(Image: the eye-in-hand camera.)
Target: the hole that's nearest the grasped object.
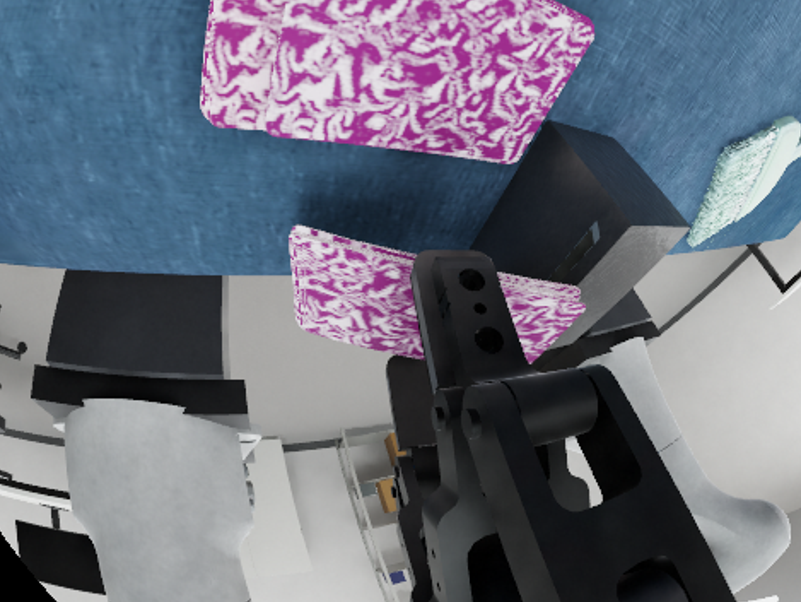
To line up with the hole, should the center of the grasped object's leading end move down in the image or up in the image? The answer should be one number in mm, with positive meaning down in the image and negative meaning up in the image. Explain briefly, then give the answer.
Leading end at (552, 341), hole at (547, 287)
Gap along the axis ≈ 3.3 mm
Pushed straight in, it lands at (558, 339)
Its miss has a component of 52.8 px down in the image
Scale that way ≈ 2.67 px/mm
Offset = 52.8 / 2.67 = 19.8 mm
Final answer: -19.8
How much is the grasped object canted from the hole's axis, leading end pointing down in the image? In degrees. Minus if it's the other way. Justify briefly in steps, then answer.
Leading end at (552, 341)
50 mm back along its center line: (415, 317)
If it were straight, that would be at (426, 364)
The difference has a component of 47.4 px up in the image
At about 3.16 px/mm, that's 47.4 / 3.16 = 15.0 mm
Its rear end leans asin(15.0 / 50) = 17° that way, so its leading end points down in the image
Final answer: +17
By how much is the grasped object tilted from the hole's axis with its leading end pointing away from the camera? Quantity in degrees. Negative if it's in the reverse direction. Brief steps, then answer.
If it were straight, the grasped object would be seen about 48° from end-on
It's seen about 65° from end-on
Its rear end leans 65 - 48 = 17° away from the camera, so its leading end points toward the camera
Final answer: -17
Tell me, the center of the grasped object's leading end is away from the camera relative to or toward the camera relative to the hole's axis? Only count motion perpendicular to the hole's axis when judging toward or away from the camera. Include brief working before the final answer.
Leading end at (552, 341), hole at (547, 287)
Gap along the axis ≈ 3.3 mm
Pushed straight in, it lands at (558, 339)
Its miss has a component of 3.0 px toward the camera
Scale that way ≈ 1.84 px/mm
Offset = 3.0 / 1.84 = 1.6 mm
Final answer: toward
